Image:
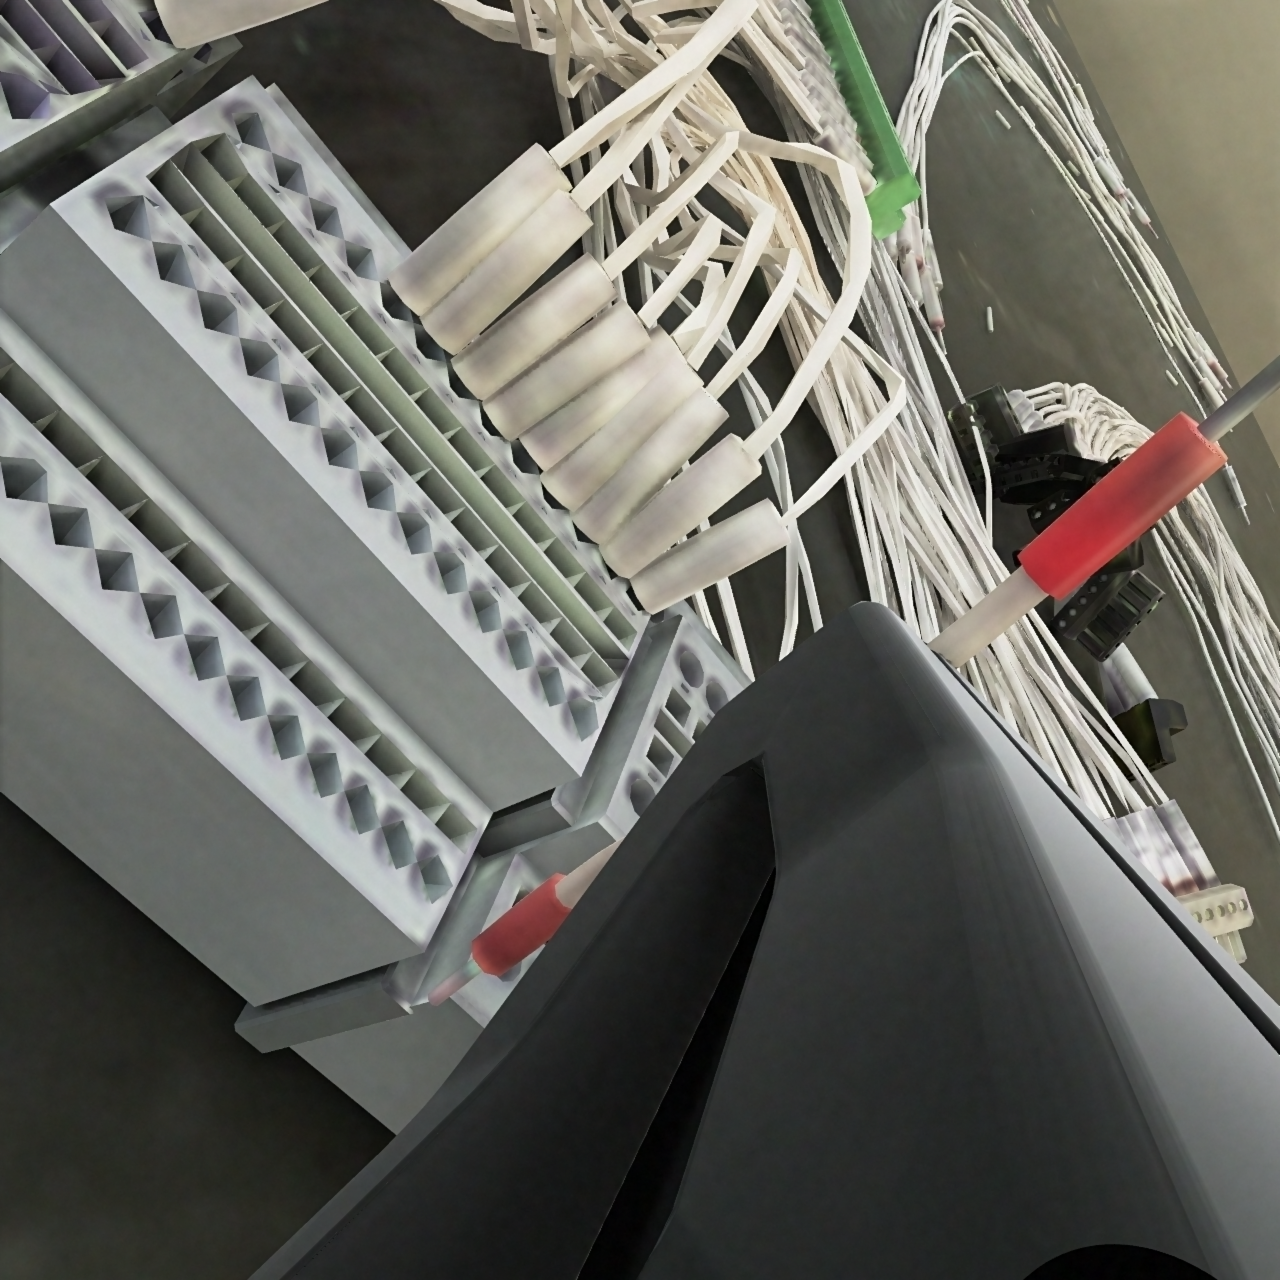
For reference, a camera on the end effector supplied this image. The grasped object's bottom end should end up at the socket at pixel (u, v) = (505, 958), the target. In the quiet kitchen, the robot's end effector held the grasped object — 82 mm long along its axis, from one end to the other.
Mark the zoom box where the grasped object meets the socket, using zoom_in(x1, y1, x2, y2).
zoom_in(30, 530, 780, 1280)
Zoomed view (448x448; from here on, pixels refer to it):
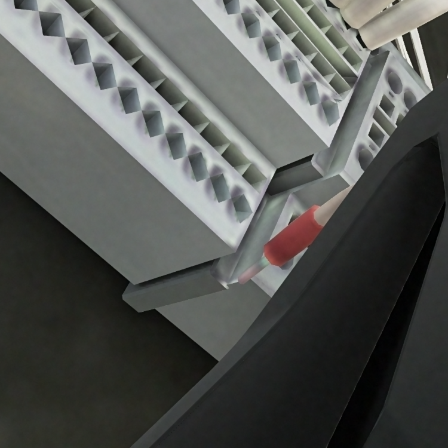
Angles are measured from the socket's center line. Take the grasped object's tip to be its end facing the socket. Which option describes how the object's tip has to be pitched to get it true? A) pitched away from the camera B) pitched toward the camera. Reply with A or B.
B
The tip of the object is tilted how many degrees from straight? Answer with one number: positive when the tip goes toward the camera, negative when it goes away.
-2.9°
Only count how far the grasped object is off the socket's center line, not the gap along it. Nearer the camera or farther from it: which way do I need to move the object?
Farther from it.
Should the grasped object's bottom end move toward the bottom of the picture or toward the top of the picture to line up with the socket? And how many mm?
up, 2 mm
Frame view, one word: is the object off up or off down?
down
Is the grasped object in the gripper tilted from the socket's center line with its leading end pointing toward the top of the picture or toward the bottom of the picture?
down
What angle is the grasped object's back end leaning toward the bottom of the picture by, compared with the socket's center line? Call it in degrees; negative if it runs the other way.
-14.2
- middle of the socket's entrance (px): [283, 255]
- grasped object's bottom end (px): [240, 280]
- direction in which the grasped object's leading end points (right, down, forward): [-0.64, 0.56, 0.53]
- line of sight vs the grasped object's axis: 41.9°
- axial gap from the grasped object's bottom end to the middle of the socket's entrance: 10 mm
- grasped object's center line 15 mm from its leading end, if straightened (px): [319, 257]
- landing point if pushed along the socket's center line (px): [195, 293]
